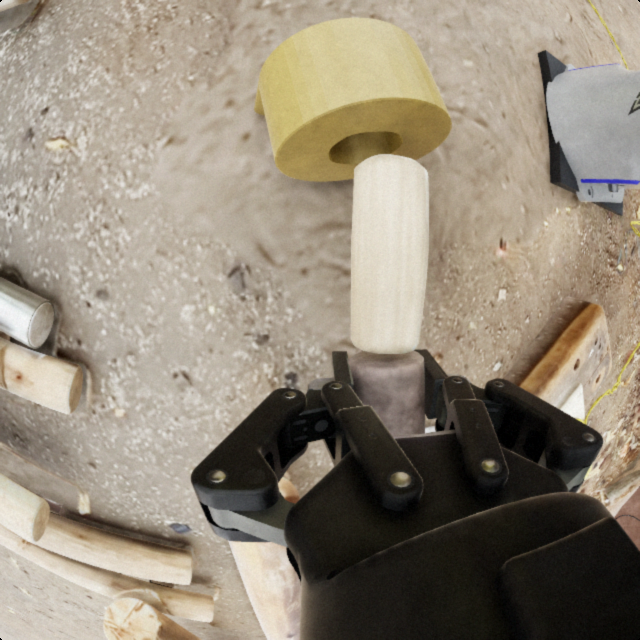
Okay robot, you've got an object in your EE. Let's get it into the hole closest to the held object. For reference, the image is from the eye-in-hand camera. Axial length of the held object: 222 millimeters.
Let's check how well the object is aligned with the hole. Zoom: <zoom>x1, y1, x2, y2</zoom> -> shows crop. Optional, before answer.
<zoom>180, 0, 560, 380</zoom>
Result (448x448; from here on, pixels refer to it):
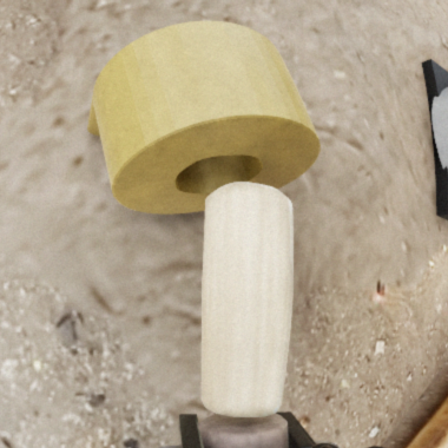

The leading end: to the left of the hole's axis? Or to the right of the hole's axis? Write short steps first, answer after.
Leading end at (245, 194), hole at (218, 175)
Gap along the axis ≈ 13.4 mm
Pushed straight in, it lands at (237, 167)
Its miss has a component of 20.3 px to the right
Scale that way ≈ 2.25 px/mm
Offset = 20.3 / 2.25 = 9.0 mm
=> right

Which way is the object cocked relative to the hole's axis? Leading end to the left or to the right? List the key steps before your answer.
Leading end at (245, 194)
50 mm back along its center line: (249, 308)
If it were straight, that would be at (274, 306)
The difference has a component of 25.5 px to the left
At about 2.4 px/mm, that's 25.5 / 2.4 = 10.6 mm
Its back end leans asin(10.6 / 50) = 12° that way, so its leading end points to the right
=> right

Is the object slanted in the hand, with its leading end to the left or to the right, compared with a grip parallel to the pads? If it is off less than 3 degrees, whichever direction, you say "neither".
neither

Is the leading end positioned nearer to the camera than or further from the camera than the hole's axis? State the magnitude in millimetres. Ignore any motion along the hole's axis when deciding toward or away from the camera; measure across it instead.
3.2 mm nearer

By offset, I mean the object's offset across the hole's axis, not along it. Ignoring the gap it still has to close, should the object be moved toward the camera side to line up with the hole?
No

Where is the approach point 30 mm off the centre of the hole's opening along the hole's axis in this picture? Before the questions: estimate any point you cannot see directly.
(235, 236)

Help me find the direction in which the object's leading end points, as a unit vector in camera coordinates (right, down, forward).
[0.00, -0.99, -0.11]

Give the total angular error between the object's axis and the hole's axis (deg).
13
